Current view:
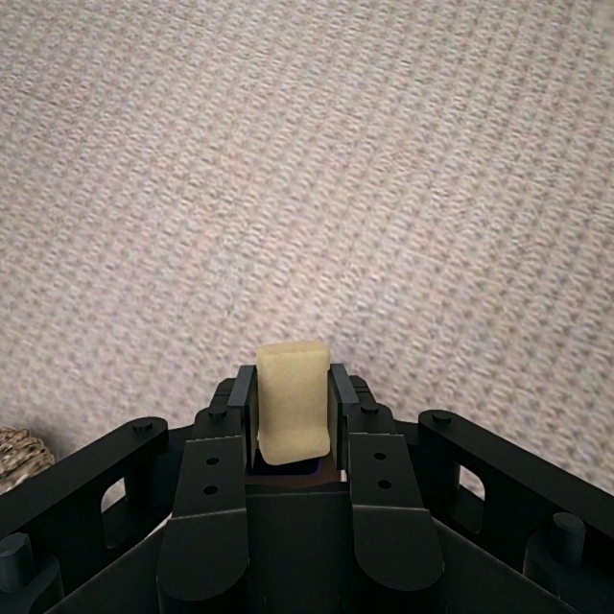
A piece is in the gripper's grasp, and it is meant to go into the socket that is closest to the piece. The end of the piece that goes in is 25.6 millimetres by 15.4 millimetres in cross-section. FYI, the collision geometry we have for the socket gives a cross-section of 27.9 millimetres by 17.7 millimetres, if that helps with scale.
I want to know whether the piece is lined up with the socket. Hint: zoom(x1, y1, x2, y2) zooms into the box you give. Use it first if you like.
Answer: zoom(200, 280, 400, 480)
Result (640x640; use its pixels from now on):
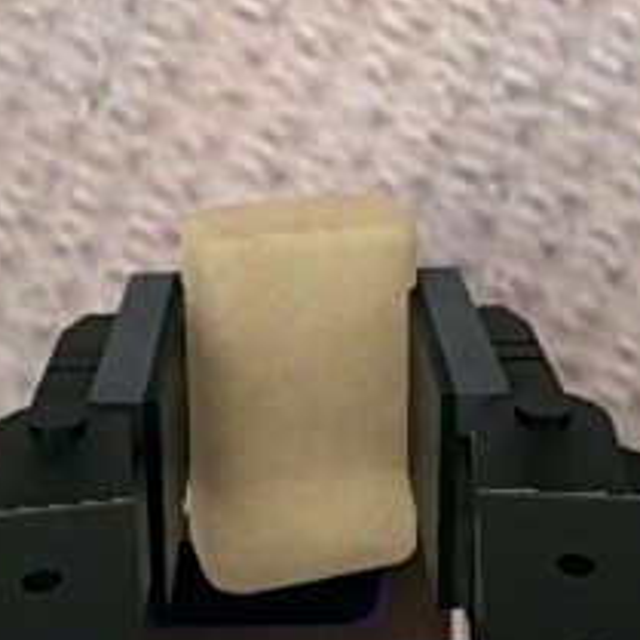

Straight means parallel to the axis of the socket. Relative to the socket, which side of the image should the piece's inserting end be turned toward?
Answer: Right

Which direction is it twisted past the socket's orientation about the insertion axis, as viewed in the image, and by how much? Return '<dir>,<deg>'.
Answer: counterclockwise,23

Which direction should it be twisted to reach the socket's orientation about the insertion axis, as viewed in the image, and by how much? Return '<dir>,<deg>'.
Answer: clockwise,23

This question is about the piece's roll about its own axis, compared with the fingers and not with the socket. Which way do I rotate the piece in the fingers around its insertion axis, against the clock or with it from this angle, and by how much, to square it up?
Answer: With the clock, 15°

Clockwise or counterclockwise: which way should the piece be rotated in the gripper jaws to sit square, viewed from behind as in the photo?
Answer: Clockwise

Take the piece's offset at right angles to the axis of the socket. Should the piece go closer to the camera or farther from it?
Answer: Closer

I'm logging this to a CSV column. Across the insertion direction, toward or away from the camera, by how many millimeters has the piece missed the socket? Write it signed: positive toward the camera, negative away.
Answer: -4

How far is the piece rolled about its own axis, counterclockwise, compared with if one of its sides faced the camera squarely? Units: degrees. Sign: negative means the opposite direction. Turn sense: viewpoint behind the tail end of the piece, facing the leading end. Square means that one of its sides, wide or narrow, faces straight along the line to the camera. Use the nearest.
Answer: 16

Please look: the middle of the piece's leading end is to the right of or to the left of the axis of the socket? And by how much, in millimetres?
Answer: Right, 5 mm

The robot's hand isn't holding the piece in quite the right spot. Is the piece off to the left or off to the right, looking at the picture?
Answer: It's off to the right.
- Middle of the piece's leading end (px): [302, 550]
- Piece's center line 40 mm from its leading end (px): [299, 229]
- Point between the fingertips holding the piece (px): [297, 370]
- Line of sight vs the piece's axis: 58°
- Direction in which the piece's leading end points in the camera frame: [0.00, 0.98, 0.22]
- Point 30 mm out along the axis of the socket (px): [241, 335]
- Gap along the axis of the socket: 1 mm
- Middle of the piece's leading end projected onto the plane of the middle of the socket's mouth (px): [303, 556]
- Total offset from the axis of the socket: 7 mm
